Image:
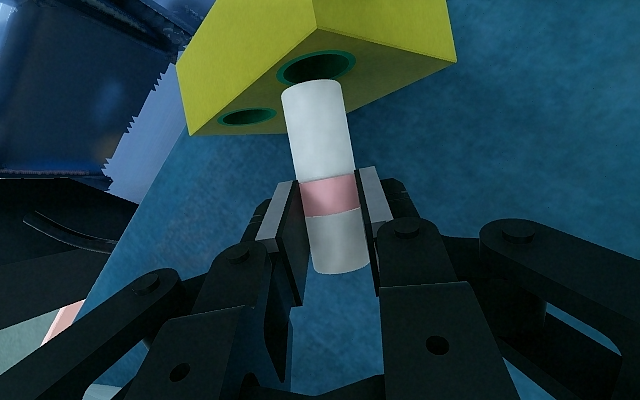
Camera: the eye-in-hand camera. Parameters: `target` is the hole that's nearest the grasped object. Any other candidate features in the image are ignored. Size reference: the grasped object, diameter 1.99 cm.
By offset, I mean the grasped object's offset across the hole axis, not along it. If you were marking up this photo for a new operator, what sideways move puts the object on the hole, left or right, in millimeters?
Right, 3.0 mm
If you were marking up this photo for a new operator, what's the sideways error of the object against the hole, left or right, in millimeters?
Left, 3.0 mm
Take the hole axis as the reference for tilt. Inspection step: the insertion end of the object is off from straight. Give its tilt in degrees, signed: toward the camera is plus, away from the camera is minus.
3°
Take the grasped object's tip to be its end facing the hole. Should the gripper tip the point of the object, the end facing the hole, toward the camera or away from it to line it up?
Away from it
